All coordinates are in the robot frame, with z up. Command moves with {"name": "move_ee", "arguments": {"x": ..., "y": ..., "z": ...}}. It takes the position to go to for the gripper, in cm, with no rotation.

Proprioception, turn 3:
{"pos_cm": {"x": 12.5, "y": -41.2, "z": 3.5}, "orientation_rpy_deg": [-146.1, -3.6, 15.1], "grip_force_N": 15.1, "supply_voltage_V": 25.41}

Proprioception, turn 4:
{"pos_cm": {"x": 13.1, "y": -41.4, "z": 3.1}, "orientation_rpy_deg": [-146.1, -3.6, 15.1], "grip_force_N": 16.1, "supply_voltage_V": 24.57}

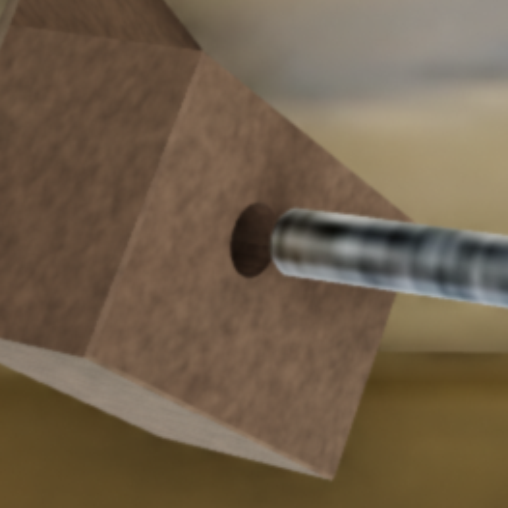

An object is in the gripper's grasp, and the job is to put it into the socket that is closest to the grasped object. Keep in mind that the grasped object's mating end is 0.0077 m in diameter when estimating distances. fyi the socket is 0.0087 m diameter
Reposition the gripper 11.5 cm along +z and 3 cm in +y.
{"name": "move_ee", "arguments": {"x": 13.1, "y": -38.4, "z": 14.6}}

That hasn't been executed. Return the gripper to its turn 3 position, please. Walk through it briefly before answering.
Now at {"x": 13.1, "y": -41.4, "z": 3.1}
Move by {"x": -0.6, "y": 0.2, "z": 0.4}
x: 13.1 - 0.6 = 12.5
y: -41.4 + 0.2 = -41.2
z: 3.1 + 0.4 = 3.5
Final answer: {"name": "move_ee", "arguments": {"x": 12.5, "y": -41.2, "z": 3.5}}
